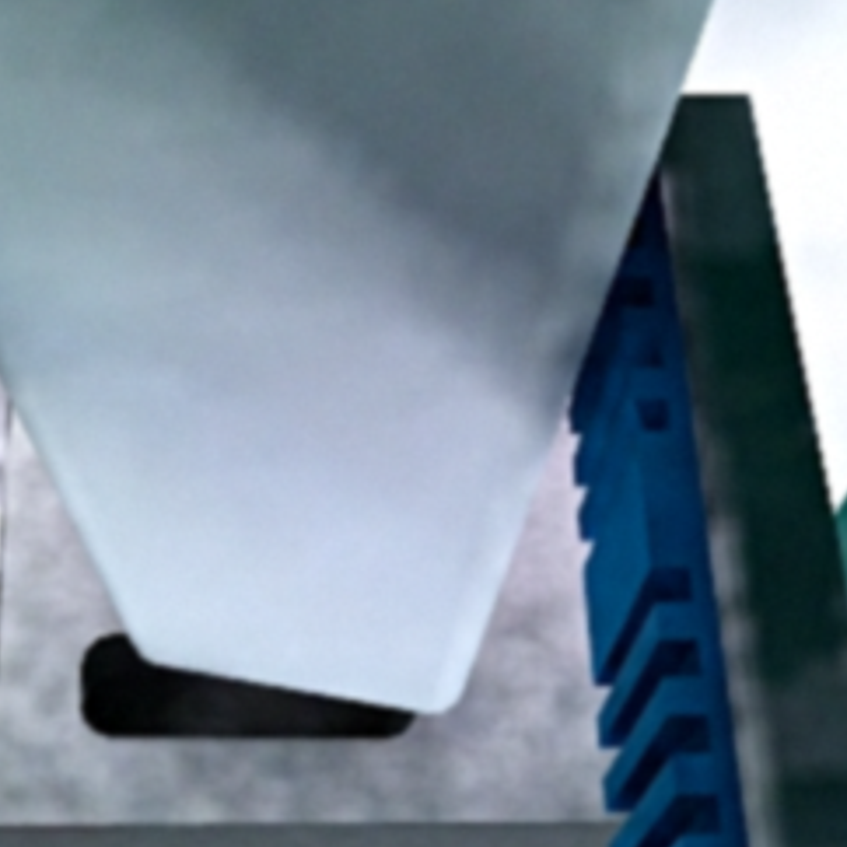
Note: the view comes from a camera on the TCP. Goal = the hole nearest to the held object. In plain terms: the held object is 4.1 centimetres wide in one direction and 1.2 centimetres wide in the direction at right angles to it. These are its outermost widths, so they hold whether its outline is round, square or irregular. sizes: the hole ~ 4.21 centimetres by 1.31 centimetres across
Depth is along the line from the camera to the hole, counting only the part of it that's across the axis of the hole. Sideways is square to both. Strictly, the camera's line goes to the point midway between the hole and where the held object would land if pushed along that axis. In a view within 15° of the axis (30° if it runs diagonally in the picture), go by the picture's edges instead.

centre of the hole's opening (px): (251, 686)
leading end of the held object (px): (300, 640)
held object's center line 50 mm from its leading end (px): (290, 513)
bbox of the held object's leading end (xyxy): [123, 563, 474, 719]
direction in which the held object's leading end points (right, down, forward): [-0.04, 0.35, 0.93]
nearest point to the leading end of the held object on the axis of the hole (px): (258, 668)
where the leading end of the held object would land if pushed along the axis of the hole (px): (291, 659)
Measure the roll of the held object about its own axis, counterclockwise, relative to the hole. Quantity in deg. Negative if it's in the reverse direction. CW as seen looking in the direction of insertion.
-12
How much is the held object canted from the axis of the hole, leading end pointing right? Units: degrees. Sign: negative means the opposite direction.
7
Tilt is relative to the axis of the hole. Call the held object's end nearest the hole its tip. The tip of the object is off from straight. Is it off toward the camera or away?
away
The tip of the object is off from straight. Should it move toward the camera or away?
toward
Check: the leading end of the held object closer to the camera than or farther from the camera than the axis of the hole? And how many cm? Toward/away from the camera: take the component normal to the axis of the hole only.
farther, 0.52 cm
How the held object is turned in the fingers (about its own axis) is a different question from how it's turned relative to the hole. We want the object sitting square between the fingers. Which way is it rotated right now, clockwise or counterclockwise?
Right now it's rotated clockwise, by 12°.
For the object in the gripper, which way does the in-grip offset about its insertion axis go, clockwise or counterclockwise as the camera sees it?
clockwise
